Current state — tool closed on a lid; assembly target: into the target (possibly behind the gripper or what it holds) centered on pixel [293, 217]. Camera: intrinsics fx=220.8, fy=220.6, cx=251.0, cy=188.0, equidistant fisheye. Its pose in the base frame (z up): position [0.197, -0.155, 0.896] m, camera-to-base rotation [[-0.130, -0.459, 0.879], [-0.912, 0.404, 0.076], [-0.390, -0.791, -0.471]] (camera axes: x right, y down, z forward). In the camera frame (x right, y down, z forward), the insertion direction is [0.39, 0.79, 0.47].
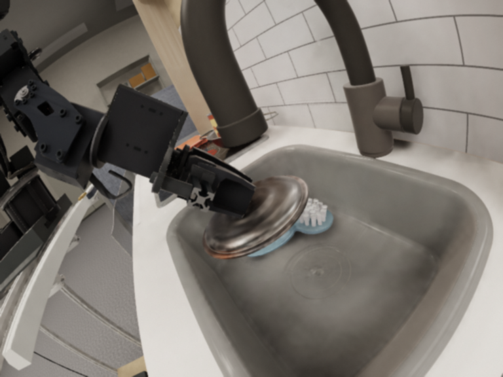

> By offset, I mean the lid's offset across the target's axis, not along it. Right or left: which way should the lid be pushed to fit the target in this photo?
It should be pushed to the right.

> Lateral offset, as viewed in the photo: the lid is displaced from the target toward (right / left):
Left

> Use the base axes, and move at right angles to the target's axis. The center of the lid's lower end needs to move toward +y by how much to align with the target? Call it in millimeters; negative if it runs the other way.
-27

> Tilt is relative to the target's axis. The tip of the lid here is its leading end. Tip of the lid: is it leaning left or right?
Right.

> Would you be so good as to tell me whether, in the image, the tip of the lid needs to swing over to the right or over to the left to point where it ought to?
It needs to swing 6° over to the left.

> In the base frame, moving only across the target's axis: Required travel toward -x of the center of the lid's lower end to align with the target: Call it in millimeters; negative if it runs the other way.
17

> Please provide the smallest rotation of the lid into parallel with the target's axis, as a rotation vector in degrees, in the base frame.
[6, -5, 0]

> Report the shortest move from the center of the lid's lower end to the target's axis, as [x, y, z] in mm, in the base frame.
[-16.9, -26.6, 0.0]

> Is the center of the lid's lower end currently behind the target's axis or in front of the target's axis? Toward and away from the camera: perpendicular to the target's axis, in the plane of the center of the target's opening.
Behind

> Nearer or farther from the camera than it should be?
farther

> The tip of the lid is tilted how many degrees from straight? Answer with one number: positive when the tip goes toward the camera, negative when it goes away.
+5°

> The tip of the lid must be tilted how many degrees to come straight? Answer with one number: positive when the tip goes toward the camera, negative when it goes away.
-5°

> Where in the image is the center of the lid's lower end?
(252, 212)

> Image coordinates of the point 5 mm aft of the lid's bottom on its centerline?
(249, 207)

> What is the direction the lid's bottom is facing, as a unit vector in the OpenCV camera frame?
[0.49, 0.78, 0.38]

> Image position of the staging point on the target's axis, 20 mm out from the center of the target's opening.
(285, 195)

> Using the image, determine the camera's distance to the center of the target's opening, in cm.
15.6 cm

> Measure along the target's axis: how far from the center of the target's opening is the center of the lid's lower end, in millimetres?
6 mm

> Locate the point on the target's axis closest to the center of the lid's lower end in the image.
(291, 210)

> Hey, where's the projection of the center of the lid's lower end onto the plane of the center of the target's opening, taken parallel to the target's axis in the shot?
(255, 218)

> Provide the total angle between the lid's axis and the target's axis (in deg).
8
